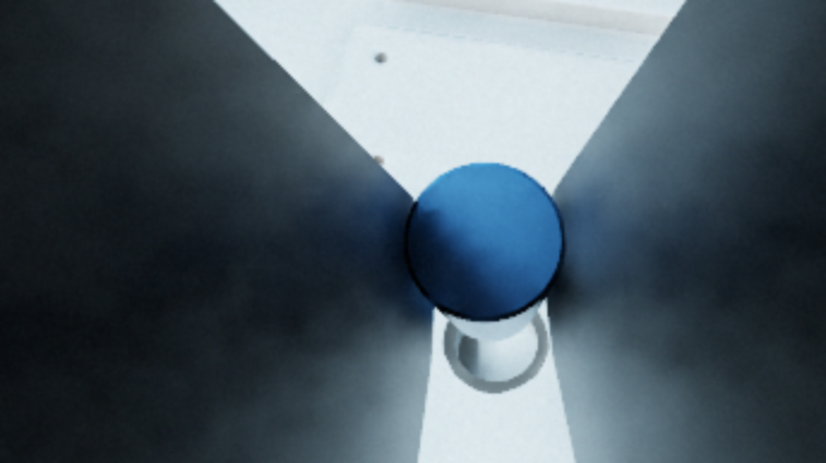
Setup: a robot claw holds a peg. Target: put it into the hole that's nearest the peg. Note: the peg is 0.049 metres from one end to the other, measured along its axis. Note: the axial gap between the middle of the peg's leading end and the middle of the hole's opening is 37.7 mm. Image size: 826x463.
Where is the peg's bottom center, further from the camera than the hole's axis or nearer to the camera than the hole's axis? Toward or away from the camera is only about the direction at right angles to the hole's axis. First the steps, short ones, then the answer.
Bottom at (490, 292), hole at (495, 341)
Gap along the axis ≈ 37.7 mm
Pushed straight in, it lands at (498, 362)
Its miss has a component of 21.3 px nearer to the camera
Scale that way ≈ 4.64 px/mm
Offset = 21.3 / 4.64 = 4.6 mm
Answer: Nearer
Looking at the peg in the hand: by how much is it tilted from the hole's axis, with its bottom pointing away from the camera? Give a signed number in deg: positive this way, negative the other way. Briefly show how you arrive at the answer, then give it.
Bottom at (490, 292)
30 mm back along its center line: (487, 267)
If it were straight, that would be at (480, 199)
The difference has a component of 63.1 px nearer to the camera
At about 7.28 px/mm, that's 63.1 / 7.28 = 8.7 mm
Its upper end leans asin(8.7 / 30) = 17° that way, so its bottom points further from the camera
Answer: +17
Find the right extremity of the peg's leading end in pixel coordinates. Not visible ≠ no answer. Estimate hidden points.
(540, 286)
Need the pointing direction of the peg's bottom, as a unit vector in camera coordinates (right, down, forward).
[0.07, 0.12, 0.99]
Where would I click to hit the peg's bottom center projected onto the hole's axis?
(487, 266)
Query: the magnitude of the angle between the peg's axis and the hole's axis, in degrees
17
